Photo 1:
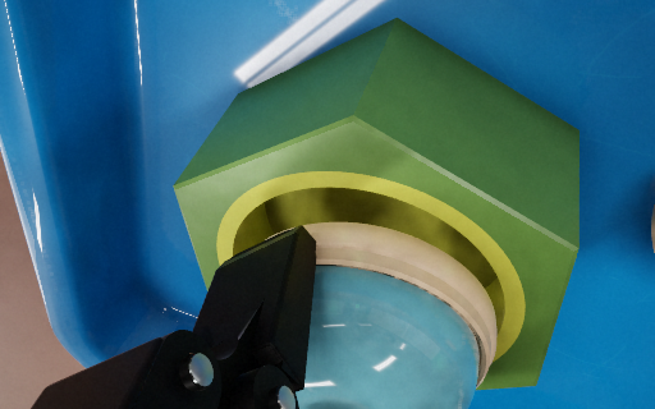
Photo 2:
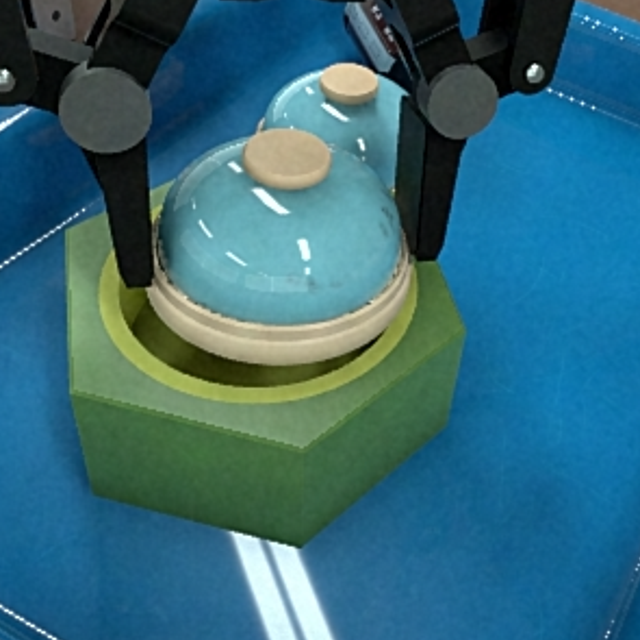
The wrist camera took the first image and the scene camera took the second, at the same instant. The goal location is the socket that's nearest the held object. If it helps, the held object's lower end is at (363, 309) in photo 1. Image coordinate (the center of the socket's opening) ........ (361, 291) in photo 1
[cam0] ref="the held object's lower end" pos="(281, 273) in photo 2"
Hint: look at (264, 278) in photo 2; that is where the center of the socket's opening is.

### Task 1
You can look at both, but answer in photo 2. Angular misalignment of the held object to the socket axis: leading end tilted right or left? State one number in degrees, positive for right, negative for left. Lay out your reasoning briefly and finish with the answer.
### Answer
Leading end at (281, 273)
30 mm back along its center line: (286, 181)
If it were straight, that would be at (282, 185)
The difference has a component of 4.0 px right
At about 4.25 px/mm, that's 4.0 / 4.25 = 0.9 mm
Its rear end leans asin(0.9 / 30) = 2° that way, so its leading end points left
Answer: -2
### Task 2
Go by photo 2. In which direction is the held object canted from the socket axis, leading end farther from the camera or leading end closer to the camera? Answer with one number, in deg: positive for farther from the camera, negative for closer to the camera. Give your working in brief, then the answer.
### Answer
If it were straight, the held object would be seen about 44° from end-on
It's seen about 48° from end-on
Its rear end leans 48 - 44 = 4° farther from the camera, so its leading end points closer to the camera
Answer: -4
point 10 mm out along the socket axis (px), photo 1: (351, 323)
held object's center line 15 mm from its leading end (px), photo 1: (352, 359)
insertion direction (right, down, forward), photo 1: [0.28, -0.67, 0.68]
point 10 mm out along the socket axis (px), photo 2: (264, 251)
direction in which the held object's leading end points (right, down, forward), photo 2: [-0.19, 0.78, 0.60]
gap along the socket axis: 2.4 mm
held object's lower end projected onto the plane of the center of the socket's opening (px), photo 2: (280, 279)
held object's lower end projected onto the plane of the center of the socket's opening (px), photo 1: (365, 302)
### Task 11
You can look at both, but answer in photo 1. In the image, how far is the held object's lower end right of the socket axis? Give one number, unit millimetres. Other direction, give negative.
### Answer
1.8
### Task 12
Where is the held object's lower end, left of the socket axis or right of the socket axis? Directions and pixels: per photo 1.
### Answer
right
